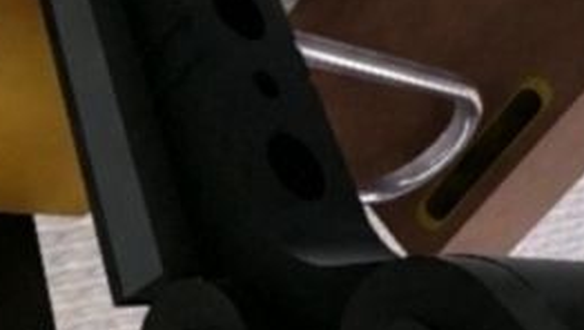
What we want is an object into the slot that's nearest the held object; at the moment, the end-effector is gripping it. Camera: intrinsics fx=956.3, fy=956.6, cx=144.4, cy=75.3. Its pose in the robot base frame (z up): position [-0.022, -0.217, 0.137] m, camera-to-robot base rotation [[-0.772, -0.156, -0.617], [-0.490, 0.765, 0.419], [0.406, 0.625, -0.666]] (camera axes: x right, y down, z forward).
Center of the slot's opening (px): [481, 156]
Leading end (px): [453, 150]
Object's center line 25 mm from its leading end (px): [365, 135]
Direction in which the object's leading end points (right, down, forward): [0.76, 0.15, 0.63]
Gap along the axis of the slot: 9 mm
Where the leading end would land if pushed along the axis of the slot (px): [481, 155]
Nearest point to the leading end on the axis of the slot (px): [452, 150]
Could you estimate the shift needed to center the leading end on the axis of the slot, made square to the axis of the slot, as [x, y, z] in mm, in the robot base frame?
[0.0, 0.2, 0.0]
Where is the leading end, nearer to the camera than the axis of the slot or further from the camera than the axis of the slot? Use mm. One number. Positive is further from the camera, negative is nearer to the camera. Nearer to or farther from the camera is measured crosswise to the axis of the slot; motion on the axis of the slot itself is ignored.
0
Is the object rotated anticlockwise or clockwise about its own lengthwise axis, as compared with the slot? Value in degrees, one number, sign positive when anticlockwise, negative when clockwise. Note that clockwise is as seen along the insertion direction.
-3
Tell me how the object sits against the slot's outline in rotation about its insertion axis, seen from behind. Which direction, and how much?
Clockwise, 3 degrees
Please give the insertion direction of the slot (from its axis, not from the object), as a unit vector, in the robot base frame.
[-1.00, 0.00, 0.00]
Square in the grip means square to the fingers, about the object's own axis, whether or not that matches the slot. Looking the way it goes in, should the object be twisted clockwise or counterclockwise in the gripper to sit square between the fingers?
It should be twisted clockwise in the gripper.
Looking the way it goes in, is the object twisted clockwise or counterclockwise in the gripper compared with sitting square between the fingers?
It's twisted counterclockwise in the gripper.
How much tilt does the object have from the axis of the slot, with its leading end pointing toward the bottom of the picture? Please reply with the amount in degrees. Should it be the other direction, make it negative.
-1
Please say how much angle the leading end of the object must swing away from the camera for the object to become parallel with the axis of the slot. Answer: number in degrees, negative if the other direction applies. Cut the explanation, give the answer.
-1
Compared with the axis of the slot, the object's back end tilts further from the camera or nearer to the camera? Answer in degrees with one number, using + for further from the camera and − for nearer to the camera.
-1
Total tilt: 1°
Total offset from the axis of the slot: 0 mm
